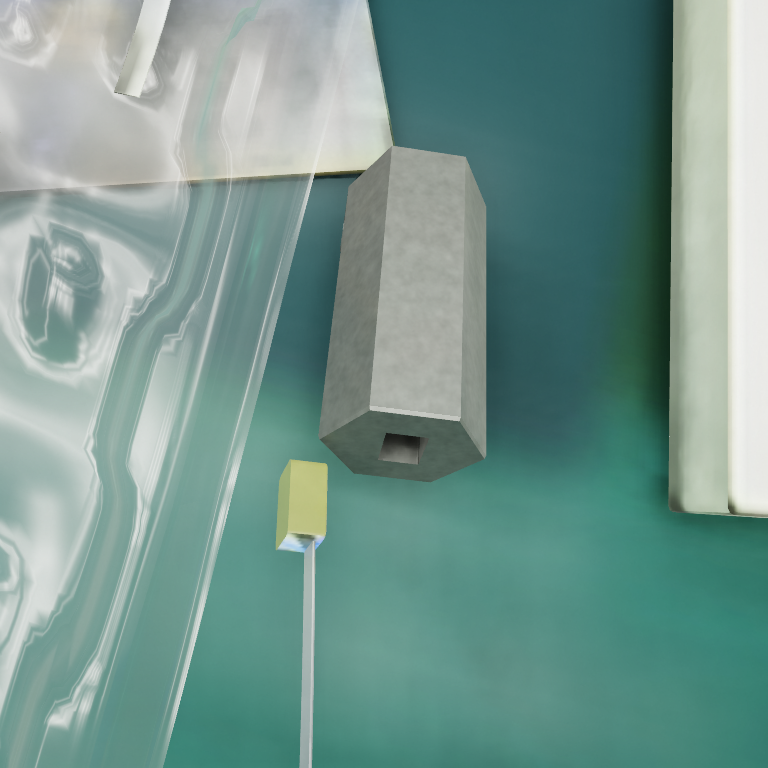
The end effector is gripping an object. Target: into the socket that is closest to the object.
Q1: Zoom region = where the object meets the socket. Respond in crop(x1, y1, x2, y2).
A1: crop(100, 290, 480, 670)
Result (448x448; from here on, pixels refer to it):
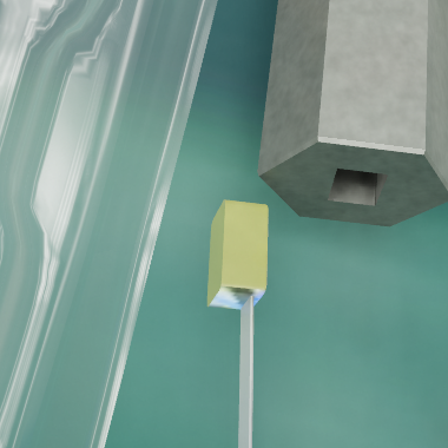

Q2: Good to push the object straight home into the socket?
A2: No. Tilt the object's back end 5° left, pivoting on its leading end. Turn it 11° counterclockwise, as seen from its back end. Shift the object 14.5 mm right and 3.4 mm toward the camera. Then push it straight in.

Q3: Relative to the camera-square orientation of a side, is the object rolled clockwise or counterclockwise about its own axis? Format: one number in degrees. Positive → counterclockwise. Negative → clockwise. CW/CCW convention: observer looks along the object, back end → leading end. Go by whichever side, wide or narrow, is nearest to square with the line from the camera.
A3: -12

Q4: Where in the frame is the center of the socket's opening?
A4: (356,187)

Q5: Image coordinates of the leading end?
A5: (239,212)

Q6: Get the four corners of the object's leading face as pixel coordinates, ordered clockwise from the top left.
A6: (225,196), (269,201), (252,226), (211,222)

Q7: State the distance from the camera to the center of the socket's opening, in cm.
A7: 11.8 cm

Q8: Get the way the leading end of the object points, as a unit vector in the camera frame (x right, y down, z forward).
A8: [-0.01, -0.87, 0.49]

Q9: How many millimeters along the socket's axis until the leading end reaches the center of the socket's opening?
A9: 3.3 mm

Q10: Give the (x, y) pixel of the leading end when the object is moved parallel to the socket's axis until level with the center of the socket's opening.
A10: (242,188)

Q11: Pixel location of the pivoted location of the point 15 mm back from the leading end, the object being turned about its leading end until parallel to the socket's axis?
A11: (224,327)
